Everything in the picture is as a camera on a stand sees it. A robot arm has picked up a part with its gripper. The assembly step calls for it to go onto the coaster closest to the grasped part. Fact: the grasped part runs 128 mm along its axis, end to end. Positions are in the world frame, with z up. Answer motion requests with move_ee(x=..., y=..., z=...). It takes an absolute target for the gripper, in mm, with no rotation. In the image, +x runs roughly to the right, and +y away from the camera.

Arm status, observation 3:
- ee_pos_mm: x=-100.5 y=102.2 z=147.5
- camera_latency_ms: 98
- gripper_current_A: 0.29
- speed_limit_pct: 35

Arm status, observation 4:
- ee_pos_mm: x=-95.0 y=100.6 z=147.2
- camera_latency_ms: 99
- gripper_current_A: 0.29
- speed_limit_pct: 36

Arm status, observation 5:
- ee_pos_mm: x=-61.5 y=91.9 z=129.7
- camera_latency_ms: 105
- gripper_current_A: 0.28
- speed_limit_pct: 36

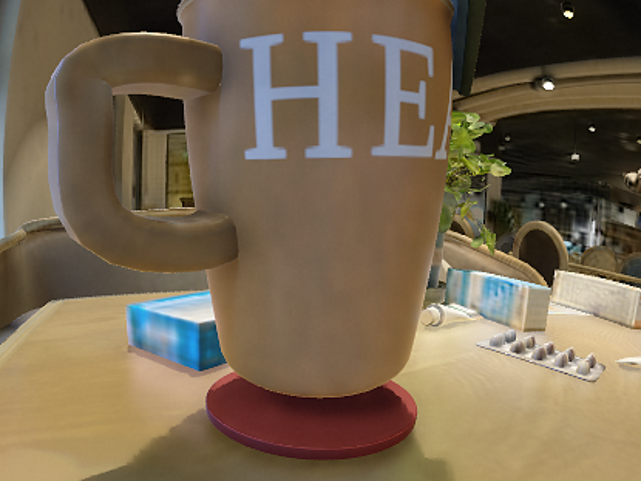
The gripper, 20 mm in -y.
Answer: move_ee(x=-61.5, y=71.9, z=129.7)

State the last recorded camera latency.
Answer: 105 ms
